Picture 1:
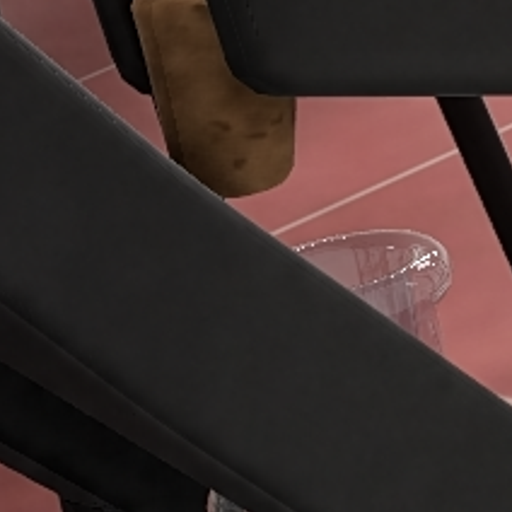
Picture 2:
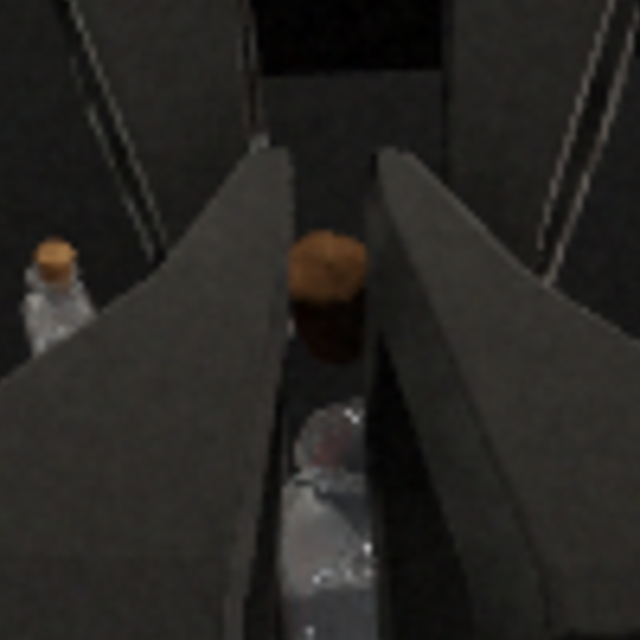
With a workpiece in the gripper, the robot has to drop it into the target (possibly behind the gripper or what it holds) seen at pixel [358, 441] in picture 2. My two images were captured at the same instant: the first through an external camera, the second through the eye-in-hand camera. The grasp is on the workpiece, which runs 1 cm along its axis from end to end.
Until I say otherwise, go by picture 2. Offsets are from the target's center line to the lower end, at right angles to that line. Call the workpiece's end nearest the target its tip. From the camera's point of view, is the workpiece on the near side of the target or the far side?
The far side.
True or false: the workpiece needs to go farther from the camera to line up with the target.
False
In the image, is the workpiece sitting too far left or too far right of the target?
Left
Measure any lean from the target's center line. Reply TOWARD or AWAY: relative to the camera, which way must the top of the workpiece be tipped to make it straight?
AWAY
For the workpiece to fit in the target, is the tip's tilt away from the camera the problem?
Yes
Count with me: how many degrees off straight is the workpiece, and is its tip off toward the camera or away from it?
9 degrees, away from the camera.
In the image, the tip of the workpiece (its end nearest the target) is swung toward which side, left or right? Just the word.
right
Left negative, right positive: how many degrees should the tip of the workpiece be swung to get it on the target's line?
-5°
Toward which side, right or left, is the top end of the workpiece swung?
left
